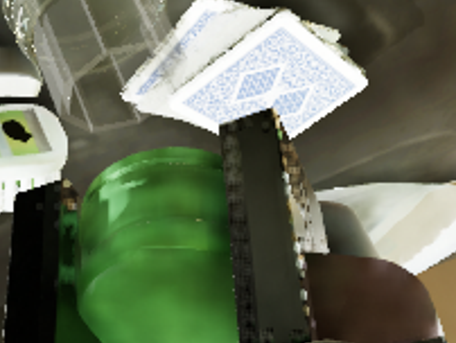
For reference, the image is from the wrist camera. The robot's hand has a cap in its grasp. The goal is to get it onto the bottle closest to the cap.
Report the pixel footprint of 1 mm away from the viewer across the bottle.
4.0
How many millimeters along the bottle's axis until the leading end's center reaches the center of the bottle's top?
20.5 mm
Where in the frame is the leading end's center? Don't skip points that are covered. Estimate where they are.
[172, 212]
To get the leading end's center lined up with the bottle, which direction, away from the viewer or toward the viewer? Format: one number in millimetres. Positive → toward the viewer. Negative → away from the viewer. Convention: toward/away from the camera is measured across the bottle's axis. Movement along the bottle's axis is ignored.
2.2
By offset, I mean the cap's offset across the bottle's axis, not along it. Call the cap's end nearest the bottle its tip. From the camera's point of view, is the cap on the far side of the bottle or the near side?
The far side
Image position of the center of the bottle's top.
[123, 88]
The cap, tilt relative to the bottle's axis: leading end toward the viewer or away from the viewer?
Away
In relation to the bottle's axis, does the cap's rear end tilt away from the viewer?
No
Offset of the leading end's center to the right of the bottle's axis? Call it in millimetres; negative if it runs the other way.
-0.6
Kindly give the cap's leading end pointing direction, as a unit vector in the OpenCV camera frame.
[0.01, -0.75, 0.67]
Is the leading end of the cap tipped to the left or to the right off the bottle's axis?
Right
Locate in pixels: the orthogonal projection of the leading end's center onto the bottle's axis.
[173, 203]
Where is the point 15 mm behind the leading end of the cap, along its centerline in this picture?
[176, 299]
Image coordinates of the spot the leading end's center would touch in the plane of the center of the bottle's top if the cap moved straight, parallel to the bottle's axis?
[123, 98]
